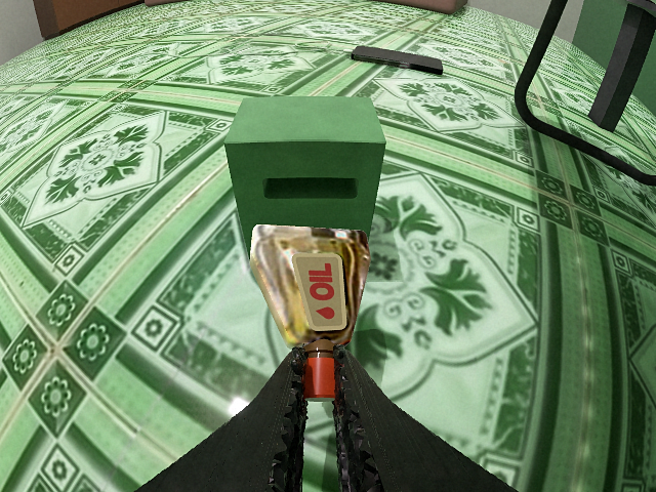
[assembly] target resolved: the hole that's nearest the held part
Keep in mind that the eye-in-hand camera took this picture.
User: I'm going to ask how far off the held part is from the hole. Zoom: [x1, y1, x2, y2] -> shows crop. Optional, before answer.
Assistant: [90, 90, 440, 440]
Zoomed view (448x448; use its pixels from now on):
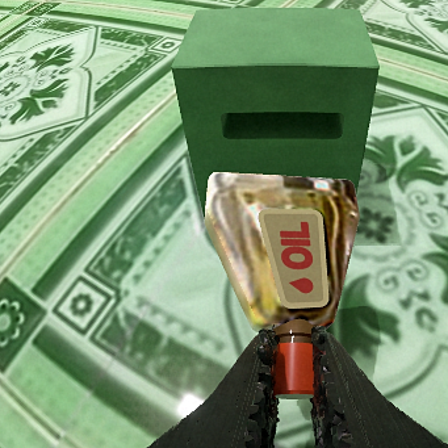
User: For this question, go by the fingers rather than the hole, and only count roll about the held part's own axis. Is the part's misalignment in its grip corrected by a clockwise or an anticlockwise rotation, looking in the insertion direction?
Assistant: Anticlockwise
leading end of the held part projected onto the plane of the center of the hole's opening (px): (282, 108)
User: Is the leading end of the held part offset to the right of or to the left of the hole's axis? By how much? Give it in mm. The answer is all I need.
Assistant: 0 mm
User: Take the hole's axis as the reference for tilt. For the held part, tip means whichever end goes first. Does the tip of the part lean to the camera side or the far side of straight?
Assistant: It leans to the camera side, by 6.8°.
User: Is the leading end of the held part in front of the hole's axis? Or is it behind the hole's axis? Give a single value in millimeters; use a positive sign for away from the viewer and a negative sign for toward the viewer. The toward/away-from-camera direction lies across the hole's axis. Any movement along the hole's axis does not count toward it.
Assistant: -8
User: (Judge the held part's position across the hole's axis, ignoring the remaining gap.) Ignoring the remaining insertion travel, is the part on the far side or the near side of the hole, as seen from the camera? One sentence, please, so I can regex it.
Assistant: It is on the near side.
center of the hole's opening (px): (282, 125)
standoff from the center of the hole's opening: 36 mm
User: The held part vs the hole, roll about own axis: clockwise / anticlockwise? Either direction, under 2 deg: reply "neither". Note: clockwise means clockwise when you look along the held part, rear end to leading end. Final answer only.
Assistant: clockwise
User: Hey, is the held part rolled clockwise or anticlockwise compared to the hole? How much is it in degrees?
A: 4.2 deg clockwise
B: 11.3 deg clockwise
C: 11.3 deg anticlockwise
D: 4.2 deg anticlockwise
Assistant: B
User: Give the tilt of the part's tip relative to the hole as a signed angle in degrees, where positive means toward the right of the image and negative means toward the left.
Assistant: -4.7°
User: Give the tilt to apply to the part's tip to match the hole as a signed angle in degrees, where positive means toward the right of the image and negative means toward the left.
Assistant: +4.7°
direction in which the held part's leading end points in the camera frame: [-0.11, -0.83, 0.55]
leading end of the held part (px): (281, 183)
